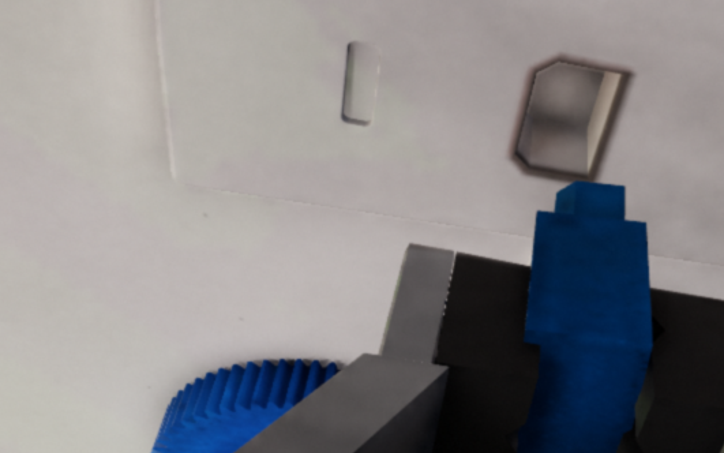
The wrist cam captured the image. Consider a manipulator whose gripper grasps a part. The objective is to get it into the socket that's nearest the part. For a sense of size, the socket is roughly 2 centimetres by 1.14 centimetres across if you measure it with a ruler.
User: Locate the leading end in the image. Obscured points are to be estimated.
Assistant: (582, 235)

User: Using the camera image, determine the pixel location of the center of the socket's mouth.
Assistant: (565, 123)

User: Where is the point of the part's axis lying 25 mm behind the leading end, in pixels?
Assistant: (576, 399)

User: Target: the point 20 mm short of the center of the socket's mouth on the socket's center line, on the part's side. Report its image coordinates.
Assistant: (566, 227)

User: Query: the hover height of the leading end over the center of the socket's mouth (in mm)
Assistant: 22 mm

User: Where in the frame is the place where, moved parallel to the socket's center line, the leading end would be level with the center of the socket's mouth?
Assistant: (580, 119)

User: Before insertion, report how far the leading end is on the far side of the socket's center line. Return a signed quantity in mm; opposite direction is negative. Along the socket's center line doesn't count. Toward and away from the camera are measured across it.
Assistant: -1

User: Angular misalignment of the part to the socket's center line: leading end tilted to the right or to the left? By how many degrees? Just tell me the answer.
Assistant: Right, 2 deg

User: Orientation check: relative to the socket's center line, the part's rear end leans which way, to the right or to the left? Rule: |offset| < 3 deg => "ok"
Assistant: ok

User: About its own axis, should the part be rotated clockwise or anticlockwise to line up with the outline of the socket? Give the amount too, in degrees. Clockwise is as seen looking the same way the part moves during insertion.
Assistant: Clockwise, 6 deg

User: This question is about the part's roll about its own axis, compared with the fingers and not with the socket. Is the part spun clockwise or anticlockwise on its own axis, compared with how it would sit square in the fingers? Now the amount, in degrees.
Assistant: Anticlockwise, 5 deg

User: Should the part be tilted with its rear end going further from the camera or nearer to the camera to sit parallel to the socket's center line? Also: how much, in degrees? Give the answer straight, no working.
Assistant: Further, 6 deg

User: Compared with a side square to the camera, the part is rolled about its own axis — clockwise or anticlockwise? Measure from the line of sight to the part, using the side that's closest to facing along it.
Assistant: Clockwise
